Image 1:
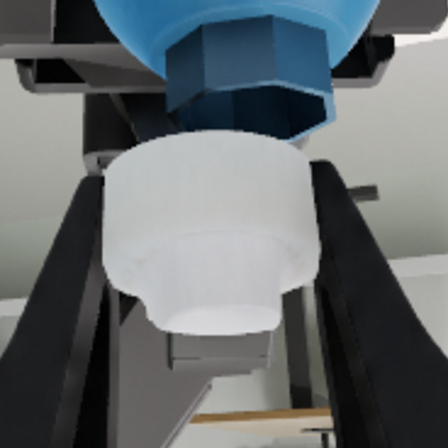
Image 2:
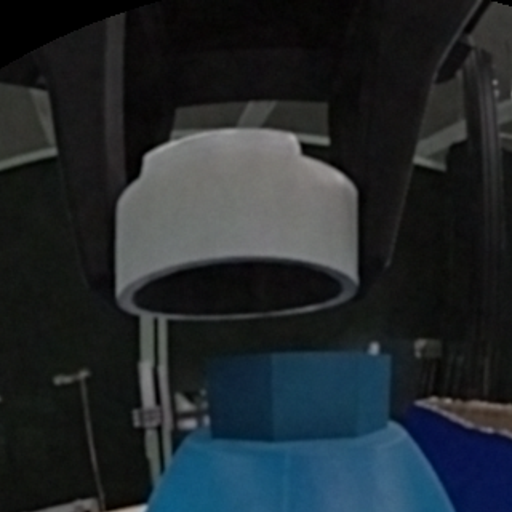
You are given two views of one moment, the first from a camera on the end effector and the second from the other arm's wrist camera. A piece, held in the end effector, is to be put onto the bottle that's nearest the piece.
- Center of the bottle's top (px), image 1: x=252, y=117
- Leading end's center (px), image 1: x=207, y=180
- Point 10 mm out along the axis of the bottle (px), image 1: x=257, y=180
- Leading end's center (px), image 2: x=237, y=295
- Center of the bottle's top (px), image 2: x=293, y=354
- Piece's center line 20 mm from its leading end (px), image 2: x=238, y=173
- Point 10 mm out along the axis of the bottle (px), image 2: x=292, y=287
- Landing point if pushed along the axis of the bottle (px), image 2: x=239, y=356
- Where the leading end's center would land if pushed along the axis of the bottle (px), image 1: x=205, y=125
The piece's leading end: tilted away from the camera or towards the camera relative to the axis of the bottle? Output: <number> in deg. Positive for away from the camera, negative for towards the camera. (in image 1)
6
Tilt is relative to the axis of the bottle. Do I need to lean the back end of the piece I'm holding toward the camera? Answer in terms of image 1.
No.
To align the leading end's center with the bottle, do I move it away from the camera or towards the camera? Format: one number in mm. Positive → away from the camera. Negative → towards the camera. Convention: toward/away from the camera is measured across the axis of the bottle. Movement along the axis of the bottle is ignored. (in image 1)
-2.3
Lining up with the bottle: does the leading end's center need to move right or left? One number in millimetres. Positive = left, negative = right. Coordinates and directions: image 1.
-7.5
